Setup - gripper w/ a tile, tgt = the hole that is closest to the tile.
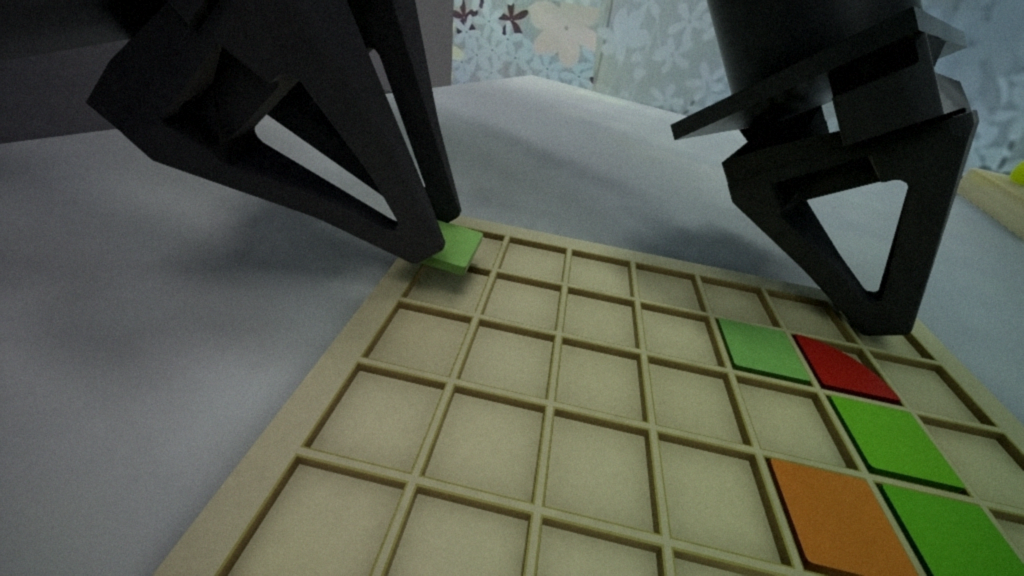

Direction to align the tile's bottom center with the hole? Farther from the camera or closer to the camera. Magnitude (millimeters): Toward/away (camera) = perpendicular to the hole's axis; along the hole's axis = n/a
Closer, 6.3 mm
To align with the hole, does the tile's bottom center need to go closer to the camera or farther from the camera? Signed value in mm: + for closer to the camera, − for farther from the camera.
6.3
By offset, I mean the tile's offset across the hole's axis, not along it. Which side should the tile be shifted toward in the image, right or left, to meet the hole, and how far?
Right, 3.5 mm
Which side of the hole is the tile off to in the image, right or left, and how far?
Left, 3.5 mm
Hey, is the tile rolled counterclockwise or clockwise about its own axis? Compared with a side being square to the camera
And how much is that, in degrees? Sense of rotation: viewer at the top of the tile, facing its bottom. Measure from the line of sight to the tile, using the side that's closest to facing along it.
Clockwise, 14 deg
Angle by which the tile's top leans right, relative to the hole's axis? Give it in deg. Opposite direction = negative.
6
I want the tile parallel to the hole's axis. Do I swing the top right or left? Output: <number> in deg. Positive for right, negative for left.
-6
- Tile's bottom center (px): (441, 247)
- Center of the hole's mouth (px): (449, 282)
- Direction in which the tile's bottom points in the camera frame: [-0.23, 0.76, 0.60]
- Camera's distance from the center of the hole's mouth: 15.3 cm
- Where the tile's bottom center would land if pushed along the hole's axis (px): (440, 272)
